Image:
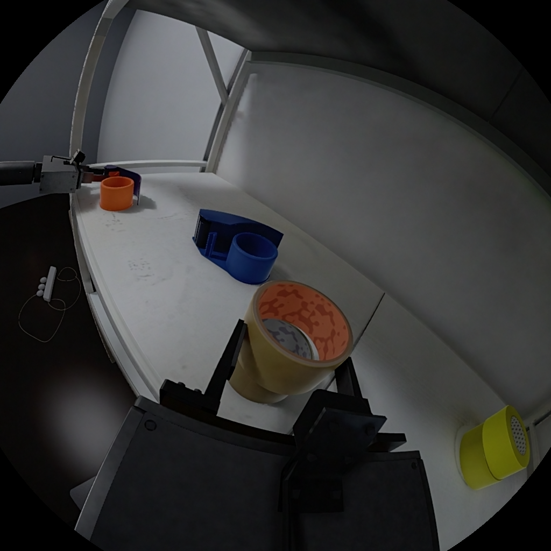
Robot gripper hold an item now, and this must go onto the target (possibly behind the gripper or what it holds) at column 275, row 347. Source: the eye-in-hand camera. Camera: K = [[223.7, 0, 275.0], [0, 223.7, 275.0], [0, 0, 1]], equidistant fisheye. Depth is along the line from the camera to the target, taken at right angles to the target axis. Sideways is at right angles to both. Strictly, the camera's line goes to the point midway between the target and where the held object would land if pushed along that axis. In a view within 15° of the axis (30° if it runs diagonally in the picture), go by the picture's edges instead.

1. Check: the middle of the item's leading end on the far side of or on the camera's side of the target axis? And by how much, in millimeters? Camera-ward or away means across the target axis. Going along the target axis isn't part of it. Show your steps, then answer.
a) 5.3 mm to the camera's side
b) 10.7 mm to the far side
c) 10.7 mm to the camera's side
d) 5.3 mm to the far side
Bottom at [282, 350], target at [275, 347]
Gap along the axis ≈ 14.5 mm
Pushed straight on, it lands at [276, 358]
Its miss has a component of 8.7 px towards the camera
Scale that way ≈ 0.81 px/mm
Offset = 8.7 / 0.81 = 10.7 mm
Answer: c
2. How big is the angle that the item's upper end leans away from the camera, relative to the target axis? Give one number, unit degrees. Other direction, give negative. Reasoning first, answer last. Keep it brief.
Bottom at [282, 350]
30 mm back along its center line: [296, 330]
If it were straight, that would be at [296, 331]
The difference has a component of 0.7 px away from the camera
At about 0.87 px/mm, that's 0.7 / 0.87 = 0.8 mm
Its upper end leans asin(0.8 / 30) = 2° that way, so its bottom points towards the camera
Answer: 2
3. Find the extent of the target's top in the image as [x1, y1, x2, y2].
[233, 314, 314, 387]
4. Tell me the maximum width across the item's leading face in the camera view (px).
96 px
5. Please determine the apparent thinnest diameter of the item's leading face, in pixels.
73 px
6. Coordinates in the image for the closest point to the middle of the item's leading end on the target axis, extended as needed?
[281, 339]
